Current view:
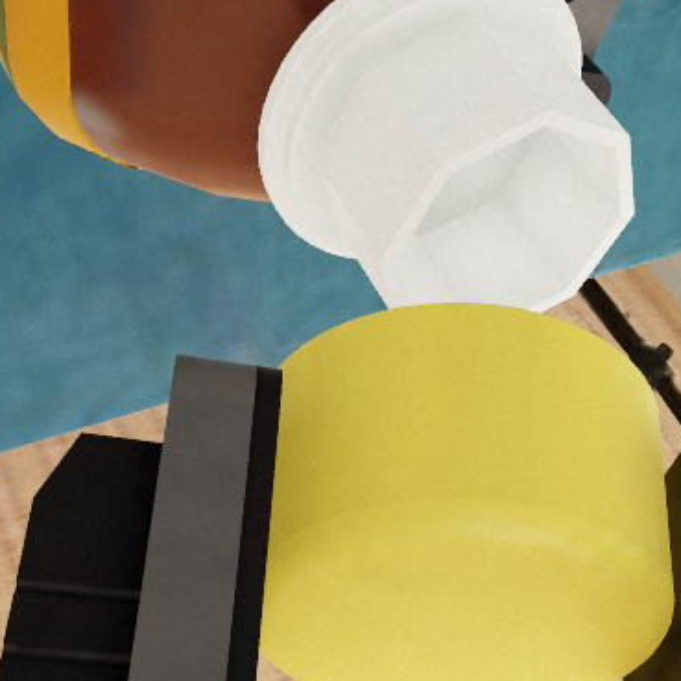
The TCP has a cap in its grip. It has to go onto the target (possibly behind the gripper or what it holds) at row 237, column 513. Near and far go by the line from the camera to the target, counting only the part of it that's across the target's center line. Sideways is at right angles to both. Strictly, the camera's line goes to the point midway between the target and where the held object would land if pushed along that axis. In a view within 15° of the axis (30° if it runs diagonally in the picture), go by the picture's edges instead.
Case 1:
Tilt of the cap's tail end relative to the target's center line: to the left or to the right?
Left
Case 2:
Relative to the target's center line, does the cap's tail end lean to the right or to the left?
Left
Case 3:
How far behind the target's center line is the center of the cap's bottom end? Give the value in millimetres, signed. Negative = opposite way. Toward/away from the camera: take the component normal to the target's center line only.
-5
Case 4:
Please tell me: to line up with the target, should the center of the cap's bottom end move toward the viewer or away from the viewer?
Away
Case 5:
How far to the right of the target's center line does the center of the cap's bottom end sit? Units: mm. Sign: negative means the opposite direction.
-13
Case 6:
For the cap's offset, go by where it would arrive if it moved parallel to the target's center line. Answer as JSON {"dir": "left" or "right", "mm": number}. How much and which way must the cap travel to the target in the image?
{"dir": "right", "mm": 13}
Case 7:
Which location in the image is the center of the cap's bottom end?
(458, 433)
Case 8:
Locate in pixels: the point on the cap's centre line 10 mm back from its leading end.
(458, 544)
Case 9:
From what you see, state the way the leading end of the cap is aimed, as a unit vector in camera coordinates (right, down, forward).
[-0.01, -0.84, 0.55]
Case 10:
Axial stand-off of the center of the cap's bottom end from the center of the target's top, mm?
17 mm
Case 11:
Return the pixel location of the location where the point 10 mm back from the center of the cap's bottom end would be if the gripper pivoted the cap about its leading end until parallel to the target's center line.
(520, 531)
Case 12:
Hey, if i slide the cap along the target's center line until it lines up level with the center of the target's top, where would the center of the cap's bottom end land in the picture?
(368, 291)
